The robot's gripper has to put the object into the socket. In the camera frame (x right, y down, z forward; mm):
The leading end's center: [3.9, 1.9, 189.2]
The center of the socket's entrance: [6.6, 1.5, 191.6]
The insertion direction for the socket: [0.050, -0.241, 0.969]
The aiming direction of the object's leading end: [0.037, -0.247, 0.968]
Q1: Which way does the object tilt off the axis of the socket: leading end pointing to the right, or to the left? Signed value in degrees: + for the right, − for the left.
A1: -1
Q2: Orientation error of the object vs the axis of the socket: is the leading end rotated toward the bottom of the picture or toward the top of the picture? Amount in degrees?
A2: 0°
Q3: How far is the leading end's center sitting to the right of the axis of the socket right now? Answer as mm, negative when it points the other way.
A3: -2.6
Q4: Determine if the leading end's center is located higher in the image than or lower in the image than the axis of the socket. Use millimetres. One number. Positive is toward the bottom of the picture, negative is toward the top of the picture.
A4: -0.1
